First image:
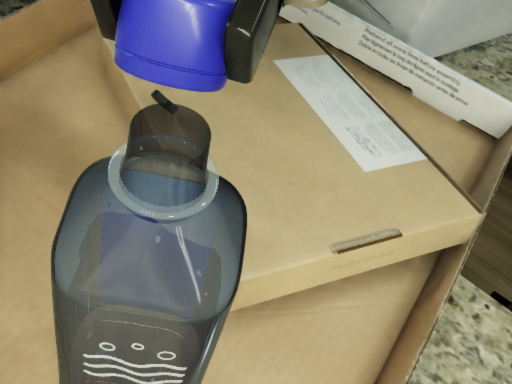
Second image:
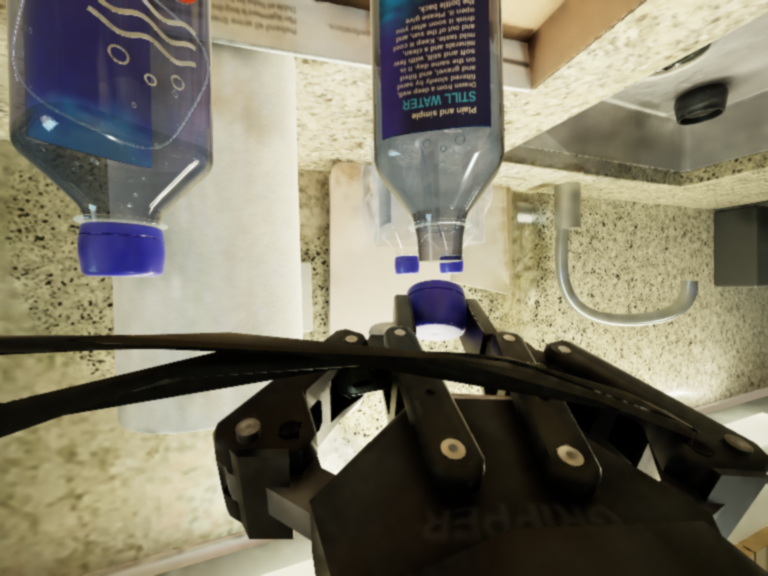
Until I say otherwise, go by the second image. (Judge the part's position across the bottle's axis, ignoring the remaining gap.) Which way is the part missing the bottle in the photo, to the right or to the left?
It's missing it to the left.
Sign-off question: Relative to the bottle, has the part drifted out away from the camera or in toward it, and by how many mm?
In toward the camera, 4.0 mm
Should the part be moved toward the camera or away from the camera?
away from the camera
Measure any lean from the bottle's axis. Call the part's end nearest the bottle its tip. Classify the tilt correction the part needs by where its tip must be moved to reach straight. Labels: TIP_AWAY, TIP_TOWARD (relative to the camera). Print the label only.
TIP_TOWARD
